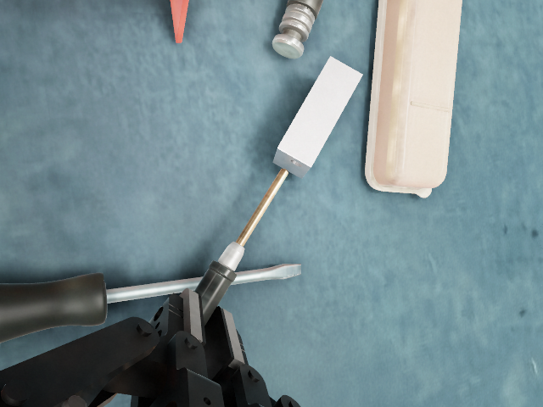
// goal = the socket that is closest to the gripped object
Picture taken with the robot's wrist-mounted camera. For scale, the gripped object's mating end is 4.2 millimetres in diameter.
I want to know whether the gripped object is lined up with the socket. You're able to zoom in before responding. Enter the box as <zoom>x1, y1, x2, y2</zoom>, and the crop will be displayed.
<zoom>230, 130, 330, 230</zoom>
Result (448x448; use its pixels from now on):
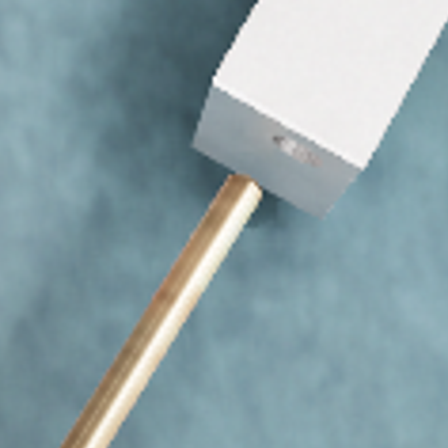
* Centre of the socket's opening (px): (297, 151)
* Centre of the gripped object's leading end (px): (250, 178)
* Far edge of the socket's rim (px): (293, 157)
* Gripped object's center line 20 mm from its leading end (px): (158, 326)
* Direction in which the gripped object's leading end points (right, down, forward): [0.51, -0.83, 0.24]
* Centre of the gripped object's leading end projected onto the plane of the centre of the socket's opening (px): (267, 147)

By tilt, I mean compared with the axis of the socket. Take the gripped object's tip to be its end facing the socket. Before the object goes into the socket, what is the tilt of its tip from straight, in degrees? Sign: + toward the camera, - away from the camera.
-5°

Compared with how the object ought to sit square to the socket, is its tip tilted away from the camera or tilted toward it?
Away from the camera

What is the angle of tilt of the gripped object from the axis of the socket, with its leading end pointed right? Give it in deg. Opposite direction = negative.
2

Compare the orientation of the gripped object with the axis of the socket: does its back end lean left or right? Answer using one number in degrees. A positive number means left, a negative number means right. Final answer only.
2

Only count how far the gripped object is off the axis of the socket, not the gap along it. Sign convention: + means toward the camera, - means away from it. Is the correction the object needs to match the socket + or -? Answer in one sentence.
The correction is +.

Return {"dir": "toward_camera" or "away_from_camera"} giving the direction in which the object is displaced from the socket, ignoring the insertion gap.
{"dir": "away_from_camera"}
